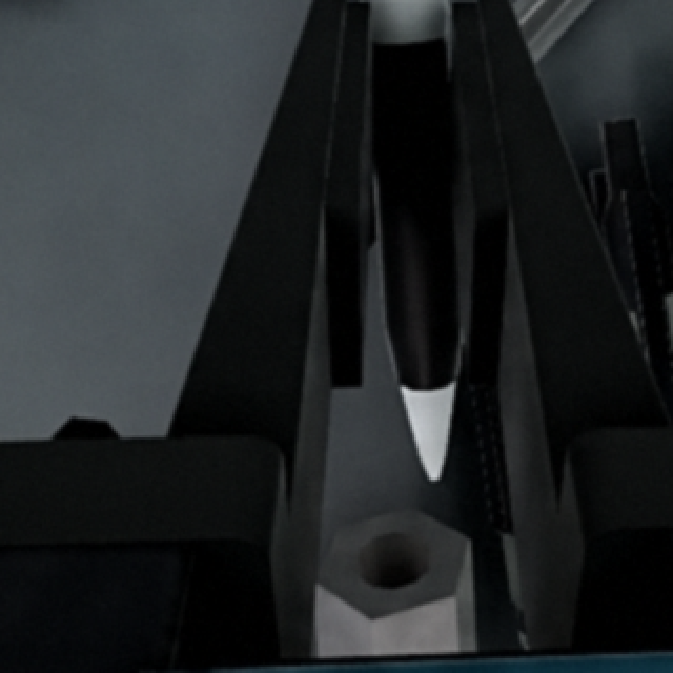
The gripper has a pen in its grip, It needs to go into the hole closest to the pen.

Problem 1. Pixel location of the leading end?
(434, 476)
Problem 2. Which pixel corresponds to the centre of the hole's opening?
(394, 559)
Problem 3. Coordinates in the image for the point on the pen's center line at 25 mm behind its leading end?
(423, 305)
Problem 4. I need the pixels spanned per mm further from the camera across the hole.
4.7
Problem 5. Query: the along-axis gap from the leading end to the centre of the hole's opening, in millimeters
17.2 mm
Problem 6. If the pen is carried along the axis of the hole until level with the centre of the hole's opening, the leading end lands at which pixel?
(440, 590)
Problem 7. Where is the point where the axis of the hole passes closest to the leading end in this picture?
(387, 450)
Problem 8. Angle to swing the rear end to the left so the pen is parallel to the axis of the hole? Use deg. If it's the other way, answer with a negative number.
-0.5
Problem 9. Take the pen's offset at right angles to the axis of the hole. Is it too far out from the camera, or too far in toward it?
Too far in toward the camera, 7.2 mm.
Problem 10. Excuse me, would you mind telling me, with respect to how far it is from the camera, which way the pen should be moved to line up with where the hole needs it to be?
Farther from the camera
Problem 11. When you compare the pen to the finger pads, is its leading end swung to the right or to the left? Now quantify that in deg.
right, 3.7°
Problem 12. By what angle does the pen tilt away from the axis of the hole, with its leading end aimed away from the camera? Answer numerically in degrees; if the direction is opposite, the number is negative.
0.4
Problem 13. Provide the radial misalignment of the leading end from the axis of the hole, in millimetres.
9.7 mm
